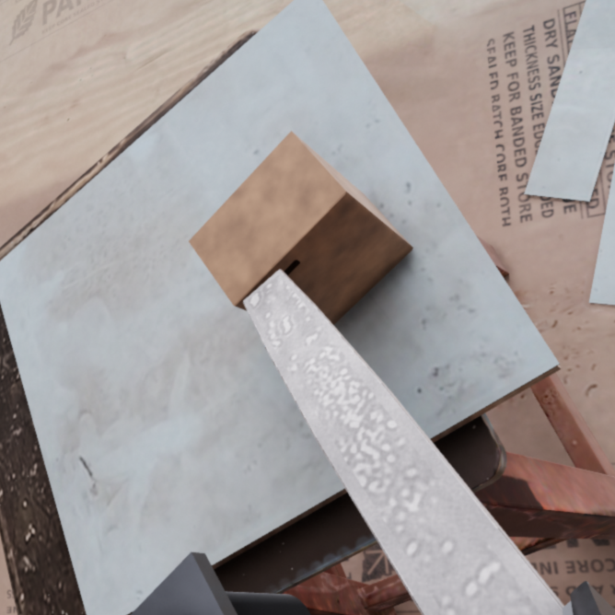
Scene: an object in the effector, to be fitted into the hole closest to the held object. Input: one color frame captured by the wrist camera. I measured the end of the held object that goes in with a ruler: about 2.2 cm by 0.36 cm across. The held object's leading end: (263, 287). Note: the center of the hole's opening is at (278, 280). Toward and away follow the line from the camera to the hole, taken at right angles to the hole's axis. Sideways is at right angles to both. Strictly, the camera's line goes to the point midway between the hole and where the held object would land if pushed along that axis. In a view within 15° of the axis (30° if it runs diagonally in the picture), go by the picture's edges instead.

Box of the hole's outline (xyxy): [256, 259, 301, 301]
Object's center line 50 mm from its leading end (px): (315, 360)
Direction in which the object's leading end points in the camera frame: [-0.36, -0.54, 0.76]
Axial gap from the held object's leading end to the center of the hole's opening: 4.7 mm
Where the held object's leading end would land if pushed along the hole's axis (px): (256, 279)
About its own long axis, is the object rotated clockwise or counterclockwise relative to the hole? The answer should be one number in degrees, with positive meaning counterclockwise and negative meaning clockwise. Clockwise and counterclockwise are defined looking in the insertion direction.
-9.4
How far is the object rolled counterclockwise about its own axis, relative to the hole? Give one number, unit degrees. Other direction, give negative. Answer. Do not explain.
-9.4
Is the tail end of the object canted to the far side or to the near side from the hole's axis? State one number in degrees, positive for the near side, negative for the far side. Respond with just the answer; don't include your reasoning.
21.0
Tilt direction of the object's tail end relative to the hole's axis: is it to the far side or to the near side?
Near side
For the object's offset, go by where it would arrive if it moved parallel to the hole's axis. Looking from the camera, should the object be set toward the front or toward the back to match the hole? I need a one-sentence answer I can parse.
It should be set toward the back.
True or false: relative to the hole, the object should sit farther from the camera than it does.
True
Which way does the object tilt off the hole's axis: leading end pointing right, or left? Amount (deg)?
Right, 0.4°
